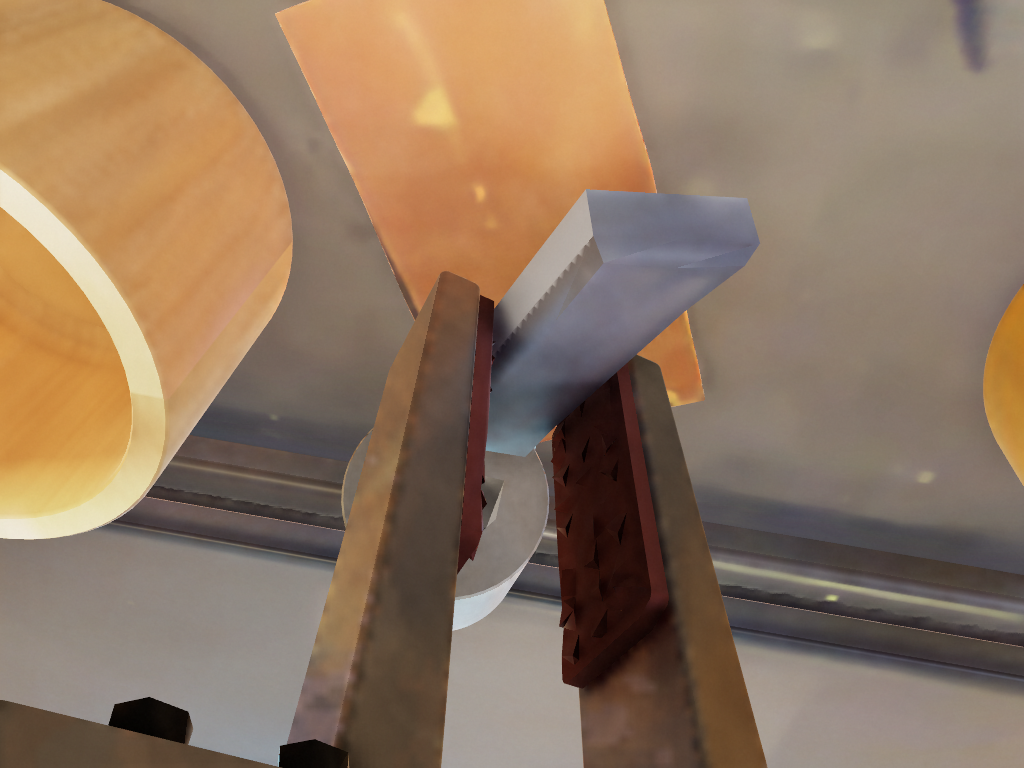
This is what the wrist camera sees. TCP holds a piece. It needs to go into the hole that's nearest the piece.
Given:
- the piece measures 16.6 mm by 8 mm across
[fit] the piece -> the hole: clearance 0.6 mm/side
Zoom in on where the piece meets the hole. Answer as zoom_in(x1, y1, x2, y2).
zoom_in(260, 120, 750, 610)
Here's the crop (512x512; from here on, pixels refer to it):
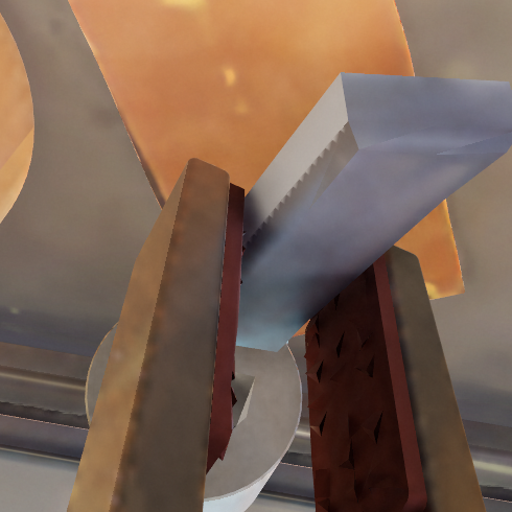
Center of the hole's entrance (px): (195, 390)
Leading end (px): (227, 325)
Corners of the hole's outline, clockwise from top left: (149, 351), (255, 376), (243, 430), (134, 404)
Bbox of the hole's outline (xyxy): [134, 351, 255, 430]
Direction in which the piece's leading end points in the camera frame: [-0.43, 0.46, 0.77]
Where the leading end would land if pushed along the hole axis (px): (216, 370)
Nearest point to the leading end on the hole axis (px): (203, 347)
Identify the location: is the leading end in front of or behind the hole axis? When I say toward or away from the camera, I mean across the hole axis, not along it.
Behind
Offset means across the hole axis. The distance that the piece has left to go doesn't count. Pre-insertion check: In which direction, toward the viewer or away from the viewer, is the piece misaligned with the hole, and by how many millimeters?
Away from the viewer, 4.0 mm
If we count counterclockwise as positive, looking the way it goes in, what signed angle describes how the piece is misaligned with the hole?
15°
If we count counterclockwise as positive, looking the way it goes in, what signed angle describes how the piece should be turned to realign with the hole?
-15°
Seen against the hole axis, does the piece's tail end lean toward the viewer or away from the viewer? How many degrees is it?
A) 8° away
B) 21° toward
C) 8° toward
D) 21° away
A
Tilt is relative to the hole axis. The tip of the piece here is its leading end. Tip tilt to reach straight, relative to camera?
8° away from the camera.
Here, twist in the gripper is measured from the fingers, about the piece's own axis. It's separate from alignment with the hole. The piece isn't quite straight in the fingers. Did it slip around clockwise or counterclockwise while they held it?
It slipped around counterclockwise, 15 degrees.
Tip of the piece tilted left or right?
Left
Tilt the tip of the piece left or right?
Right
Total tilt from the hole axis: 19°
